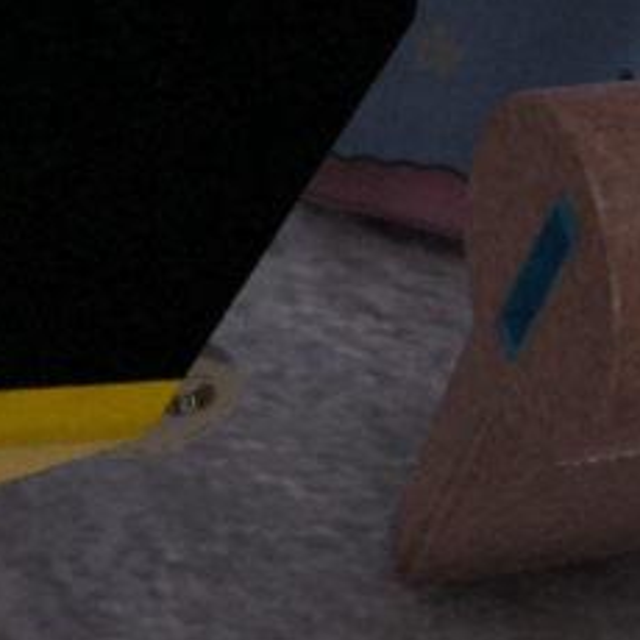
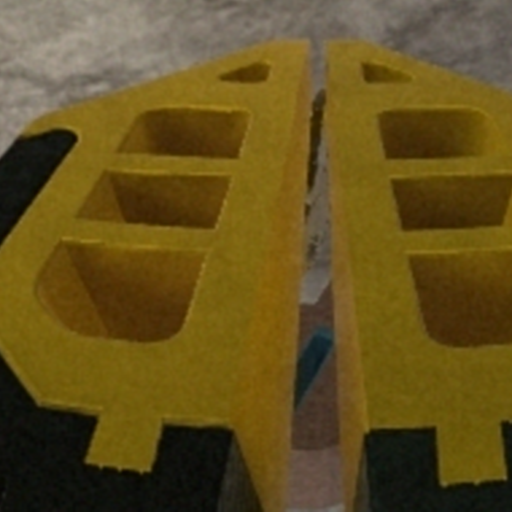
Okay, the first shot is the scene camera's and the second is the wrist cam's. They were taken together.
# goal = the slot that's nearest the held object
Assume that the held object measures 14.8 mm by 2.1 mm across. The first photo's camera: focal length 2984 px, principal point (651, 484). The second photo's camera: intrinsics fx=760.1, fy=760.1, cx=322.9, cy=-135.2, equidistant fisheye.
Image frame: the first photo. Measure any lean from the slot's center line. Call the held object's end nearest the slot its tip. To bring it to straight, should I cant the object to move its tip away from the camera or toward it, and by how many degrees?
Tip away from the camera, 13°
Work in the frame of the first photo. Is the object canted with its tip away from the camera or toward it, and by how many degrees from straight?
Tip toward the camera, 13°
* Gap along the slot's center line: 25.0 mm
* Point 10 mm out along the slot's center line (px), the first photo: (421, 294)
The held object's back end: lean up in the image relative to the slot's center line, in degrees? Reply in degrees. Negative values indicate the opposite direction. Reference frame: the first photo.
-8
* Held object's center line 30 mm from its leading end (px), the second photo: (323, 100)
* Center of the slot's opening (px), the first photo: (535, 280)
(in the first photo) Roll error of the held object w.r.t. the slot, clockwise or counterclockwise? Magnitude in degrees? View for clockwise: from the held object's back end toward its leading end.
Counterclockwise, 4°
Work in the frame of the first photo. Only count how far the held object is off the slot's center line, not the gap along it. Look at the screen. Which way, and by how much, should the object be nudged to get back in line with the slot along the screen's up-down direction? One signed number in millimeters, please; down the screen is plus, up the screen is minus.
-4.4 mm
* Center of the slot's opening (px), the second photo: (303, 373)
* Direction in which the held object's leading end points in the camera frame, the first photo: [0.94, -0.27, 0.18]
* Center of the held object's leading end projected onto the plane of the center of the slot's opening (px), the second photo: (306, 345)
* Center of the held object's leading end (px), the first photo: (238, 374)
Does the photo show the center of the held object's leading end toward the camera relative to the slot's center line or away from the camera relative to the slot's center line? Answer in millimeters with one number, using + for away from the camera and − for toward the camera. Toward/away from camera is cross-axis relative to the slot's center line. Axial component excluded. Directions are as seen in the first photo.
3.8
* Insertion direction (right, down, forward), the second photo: [0.00, 0.91, 0.42]
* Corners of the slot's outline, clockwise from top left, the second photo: (314, 333), (335, 341), (292, 415), (270, 406)
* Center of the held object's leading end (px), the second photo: (303, 268)
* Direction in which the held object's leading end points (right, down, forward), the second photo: [-0.10, 0.98, 0.18]
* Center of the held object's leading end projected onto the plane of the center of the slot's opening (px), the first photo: (525, 335)
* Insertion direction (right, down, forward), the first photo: [0.90, -0.15, 0.41]
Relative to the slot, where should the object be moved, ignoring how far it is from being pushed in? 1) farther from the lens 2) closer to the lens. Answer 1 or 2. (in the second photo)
2
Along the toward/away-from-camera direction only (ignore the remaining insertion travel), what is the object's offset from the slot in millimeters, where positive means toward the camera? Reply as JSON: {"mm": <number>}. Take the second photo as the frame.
{"mm": -5.7}
